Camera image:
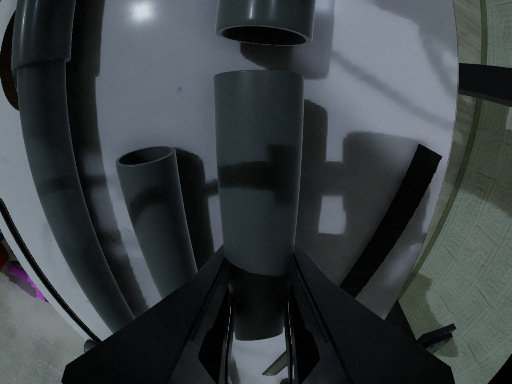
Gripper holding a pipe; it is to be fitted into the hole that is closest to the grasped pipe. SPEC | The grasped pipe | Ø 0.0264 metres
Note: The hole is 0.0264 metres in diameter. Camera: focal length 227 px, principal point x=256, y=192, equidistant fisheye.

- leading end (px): x=258, y=75
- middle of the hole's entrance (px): x=263, y=36
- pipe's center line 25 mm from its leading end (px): x=259, y=156
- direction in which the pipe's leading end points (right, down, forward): [-0.01, -0.92, -0.40]
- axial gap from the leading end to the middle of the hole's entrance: 1.44 cm
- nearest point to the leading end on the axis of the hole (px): x=259, y=76
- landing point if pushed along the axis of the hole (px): x=263, y=28
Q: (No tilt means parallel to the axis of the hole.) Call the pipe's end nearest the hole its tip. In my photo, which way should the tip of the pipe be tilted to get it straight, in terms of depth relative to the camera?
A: Toward the camera
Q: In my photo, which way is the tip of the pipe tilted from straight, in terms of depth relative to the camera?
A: Away from the camera
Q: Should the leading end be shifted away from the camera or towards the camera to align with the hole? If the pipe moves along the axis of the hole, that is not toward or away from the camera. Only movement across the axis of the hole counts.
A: away
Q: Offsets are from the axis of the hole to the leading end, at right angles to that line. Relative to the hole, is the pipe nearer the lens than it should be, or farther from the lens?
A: Nearer
